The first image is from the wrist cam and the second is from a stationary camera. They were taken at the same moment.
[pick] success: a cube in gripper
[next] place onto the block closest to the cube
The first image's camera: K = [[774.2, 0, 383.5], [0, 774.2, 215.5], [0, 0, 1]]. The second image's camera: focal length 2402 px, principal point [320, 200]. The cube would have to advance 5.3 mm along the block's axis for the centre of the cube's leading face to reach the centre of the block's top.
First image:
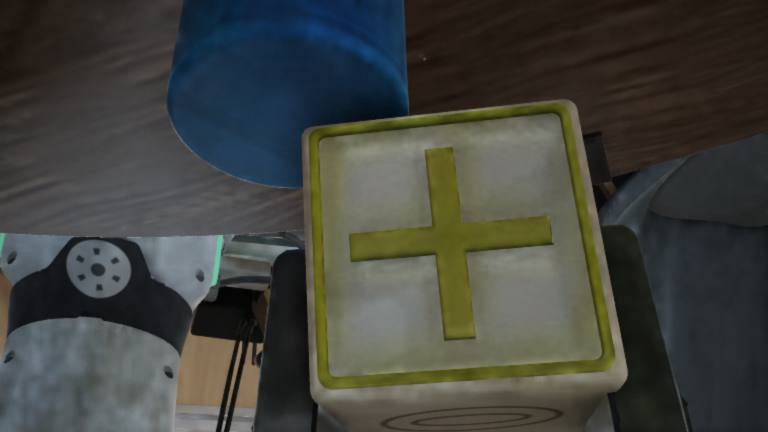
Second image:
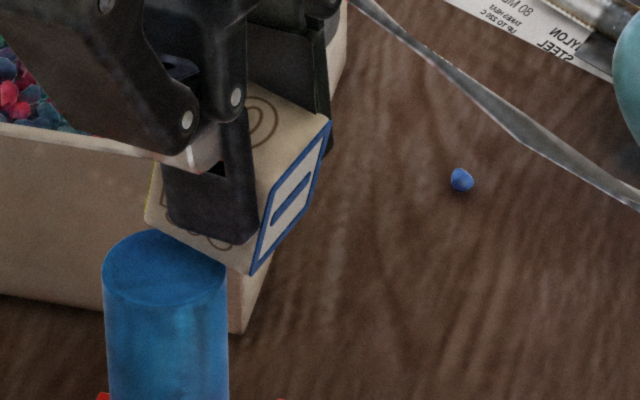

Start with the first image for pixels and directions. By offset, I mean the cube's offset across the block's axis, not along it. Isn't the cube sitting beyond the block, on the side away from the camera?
Yes

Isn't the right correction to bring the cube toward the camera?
Yes

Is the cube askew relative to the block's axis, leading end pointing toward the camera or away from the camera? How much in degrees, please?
toward, 9°

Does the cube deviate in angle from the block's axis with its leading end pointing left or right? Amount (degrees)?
left, 1°

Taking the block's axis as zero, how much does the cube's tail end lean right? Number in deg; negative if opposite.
1
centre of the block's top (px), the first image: [289, 122]
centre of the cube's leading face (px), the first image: [443, 172]
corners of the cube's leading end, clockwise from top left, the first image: [296, 118], [577, 90], [556, 213], [347, 231]
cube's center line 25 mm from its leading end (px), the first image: [458, 374]
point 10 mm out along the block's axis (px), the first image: [284, 188]
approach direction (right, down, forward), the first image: [-0.02, -0.83, 0.55]
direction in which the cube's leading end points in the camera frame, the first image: [-0.03, -0.91, 0.41]
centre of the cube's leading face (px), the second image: [225, 214]
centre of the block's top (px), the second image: [163, 266]
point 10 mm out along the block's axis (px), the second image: [162, 234]
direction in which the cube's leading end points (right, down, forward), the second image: [-0.14, 0.69, 0.71]
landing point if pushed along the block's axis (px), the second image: [226, 231]
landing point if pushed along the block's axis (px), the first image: [440, 138]

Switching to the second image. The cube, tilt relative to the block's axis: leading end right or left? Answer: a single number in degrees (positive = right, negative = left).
-7

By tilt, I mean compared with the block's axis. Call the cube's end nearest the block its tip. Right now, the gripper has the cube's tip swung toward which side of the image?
Left

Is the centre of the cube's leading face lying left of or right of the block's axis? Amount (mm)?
right, 15 mm

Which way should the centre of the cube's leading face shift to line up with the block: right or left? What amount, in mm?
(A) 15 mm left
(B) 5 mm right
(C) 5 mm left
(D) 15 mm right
A
